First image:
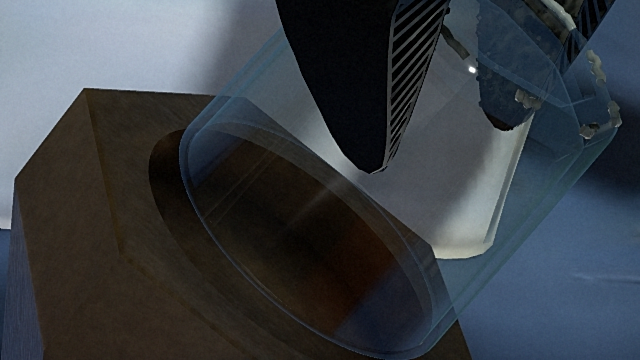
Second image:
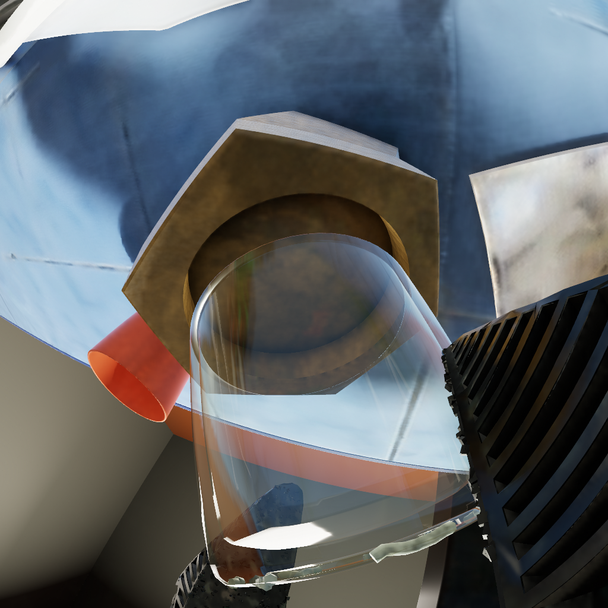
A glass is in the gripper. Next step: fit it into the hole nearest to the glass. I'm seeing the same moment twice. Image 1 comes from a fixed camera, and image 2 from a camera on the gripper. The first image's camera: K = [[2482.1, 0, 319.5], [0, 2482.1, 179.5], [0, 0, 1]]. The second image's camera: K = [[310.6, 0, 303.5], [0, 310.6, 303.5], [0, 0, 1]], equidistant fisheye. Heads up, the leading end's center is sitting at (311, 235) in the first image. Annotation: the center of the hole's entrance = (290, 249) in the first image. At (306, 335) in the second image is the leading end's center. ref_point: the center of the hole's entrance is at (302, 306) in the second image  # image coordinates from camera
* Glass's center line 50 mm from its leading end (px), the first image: (451, 81)
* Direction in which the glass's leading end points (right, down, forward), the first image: [-0.60, 0.67, 0.43]
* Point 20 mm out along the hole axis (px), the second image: (315, 350)
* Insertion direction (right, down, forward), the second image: [-0.19, -0.62, 0.76]
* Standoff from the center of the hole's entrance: 8.6 mm
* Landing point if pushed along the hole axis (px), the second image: (301, 318)
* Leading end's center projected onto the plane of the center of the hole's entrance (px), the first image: (289, 261)
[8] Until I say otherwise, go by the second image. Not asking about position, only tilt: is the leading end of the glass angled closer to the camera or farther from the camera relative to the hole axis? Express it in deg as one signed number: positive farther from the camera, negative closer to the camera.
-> -2
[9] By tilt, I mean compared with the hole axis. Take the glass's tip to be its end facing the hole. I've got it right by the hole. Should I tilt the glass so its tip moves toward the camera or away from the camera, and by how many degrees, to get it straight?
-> Tip away from the camera, 2°
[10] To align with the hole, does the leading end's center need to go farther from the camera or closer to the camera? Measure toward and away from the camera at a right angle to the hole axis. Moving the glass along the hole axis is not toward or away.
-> Closer
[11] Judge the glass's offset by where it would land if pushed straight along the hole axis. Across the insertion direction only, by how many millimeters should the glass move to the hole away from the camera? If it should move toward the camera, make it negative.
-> -5.1 mm
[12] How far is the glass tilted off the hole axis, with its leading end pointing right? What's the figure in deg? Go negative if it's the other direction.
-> -1
